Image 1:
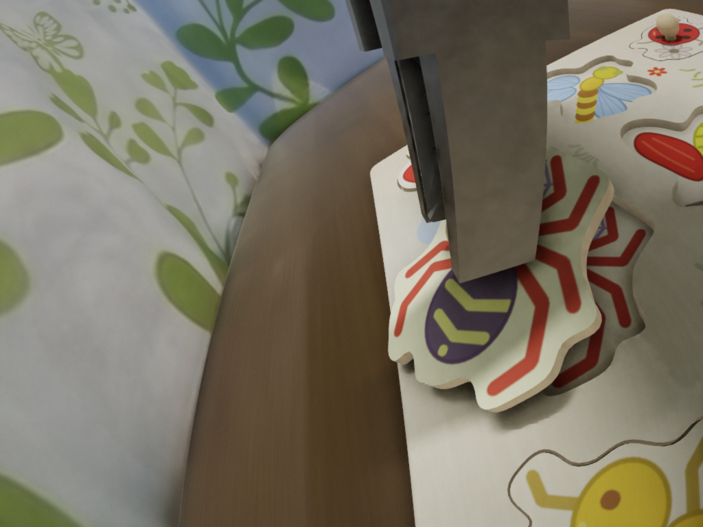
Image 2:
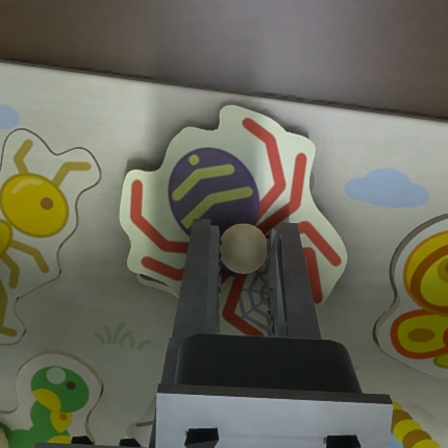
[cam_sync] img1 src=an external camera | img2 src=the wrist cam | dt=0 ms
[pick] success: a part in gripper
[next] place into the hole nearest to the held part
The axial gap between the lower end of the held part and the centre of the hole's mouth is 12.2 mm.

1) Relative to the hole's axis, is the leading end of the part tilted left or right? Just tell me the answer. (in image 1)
right
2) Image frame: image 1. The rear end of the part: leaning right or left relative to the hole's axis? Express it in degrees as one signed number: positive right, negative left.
-15.4
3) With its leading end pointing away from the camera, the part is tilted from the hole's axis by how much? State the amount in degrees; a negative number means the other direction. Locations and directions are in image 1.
2.8
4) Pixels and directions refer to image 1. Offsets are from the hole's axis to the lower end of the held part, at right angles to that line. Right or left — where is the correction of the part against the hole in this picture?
Right
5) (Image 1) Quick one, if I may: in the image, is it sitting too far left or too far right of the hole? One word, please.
left
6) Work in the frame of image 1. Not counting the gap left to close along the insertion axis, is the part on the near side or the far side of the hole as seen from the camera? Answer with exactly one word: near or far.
near
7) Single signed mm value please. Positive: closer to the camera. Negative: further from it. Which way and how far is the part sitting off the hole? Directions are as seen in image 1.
3.4
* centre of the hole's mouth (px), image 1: (542, 270)
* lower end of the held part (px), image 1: (492, 268)
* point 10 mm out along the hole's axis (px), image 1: (533, 244)
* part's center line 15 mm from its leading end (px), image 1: (452, 235)
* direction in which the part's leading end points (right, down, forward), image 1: [0.78, 0.45, 0.44]
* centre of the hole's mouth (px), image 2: (237, 248)
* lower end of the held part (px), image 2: (235, 227)
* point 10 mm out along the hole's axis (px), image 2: (238, 263)
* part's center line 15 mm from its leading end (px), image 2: (237, 235)
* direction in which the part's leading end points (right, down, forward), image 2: [0.01, 0.01, 1.00]
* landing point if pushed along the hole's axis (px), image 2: (234, 211)
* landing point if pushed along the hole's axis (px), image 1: (507, 297)
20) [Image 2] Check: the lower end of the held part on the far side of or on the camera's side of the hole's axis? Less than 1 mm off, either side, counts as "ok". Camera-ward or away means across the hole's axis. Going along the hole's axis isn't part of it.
camera's side
